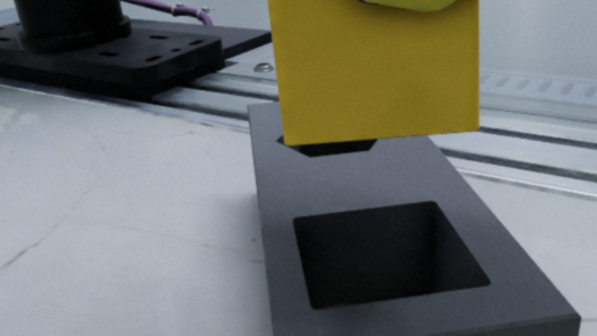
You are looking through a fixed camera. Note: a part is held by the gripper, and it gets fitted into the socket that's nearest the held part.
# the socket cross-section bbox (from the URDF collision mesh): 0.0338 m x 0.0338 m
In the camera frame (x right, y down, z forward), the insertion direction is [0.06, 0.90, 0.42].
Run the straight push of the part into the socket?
Not yet. Tilt the part's top 2° to the right and 5° nearer to the camera, pivoting on its lower end. Twist it 10° anticlockwise, as seen from its top. Then guide it straight in.

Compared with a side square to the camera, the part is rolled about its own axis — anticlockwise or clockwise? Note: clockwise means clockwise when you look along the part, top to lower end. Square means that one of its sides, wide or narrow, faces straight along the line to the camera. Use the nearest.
Anticlockwise
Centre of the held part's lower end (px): (376, 113)
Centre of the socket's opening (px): (381, 247)
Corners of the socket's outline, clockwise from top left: (291, 217), (434, 200), (493, 285), (311, 310)
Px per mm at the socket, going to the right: 4.9
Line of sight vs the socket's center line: 57°
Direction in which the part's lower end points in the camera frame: [0.09, 0.94, 0.34]
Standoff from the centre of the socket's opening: 29.2 mm
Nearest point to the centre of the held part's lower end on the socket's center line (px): (379, 114)
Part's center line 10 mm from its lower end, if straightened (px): (375, 61)
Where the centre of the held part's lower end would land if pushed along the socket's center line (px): (378, 246)
